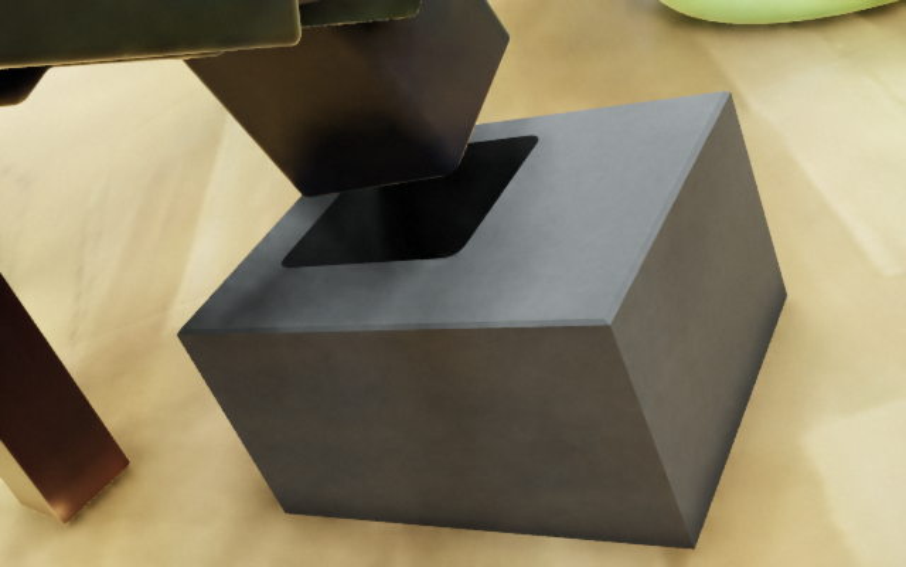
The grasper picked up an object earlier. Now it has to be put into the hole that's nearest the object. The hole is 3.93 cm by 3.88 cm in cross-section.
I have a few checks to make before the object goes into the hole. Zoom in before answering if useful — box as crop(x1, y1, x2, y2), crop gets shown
crop(200, 0, 740, 540)
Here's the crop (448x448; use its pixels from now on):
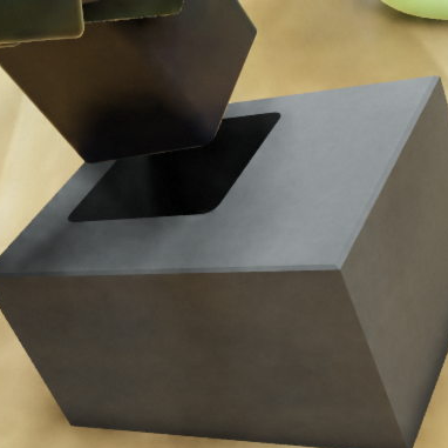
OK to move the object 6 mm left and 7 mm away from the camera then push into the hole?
Not yet. That move goes the wrong way. Tilt the object's tail end 11 deg right and 10 deg away from the camera, pivoting on its leading end. Move the object 6 mm left and 7 mm toward the camera. Then push it straight in.
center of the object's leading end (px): (171, 97)
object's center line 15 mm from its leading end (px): (134, 47)
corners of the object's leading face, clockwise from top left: (137, 56), (262, 26), (212, 146), (82, 167)
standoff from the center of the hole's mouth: 12 mm
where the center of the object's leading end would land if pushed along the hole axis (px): (192, 144)
